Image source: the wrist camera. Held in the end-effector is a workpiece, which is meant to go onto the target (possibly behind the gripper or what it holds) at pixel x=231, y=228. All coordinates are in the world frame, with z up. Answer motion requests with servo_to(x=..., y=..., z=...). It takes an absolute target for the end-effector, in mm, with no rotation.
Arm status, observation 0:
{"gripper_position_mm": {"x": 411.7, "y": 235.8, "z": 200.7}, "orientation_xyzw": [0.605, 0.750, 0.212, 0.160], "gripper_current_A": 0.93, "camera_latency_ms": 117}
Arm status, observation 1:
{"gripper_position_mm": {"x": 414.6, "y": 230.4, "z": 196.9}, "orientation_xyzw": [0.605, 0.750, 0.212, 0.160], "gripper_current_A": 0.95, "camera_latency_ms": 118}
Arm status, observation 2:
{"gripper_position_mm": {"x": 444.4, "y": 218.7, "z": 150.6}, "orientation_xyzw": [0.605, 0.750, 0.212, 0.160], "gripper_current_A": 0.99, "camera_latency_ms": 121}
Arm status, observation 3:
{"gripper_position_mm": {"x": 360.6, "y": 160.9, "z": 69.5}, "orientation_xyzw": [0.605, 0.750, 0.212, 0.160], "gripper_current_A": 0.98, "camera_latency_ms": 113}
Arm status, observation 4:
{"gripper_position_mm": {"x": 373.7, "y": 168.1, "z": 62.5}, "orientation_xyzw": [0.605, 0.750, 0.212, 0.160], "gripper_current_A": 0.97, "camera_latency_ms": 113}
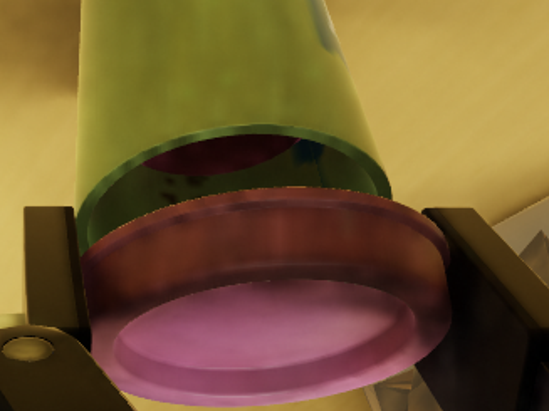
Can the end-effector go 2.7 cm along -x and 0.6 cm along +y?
servo_to(x=346.7, y=174.1, z=62.5)

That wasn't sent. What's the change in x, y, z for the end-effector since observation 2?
{"x": -70.7, "y": -50.6, "z": -88.1}

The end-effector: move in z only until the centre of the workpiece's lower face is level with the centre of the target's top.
servo_to(x=373.7, y=168.1, z=49.4)
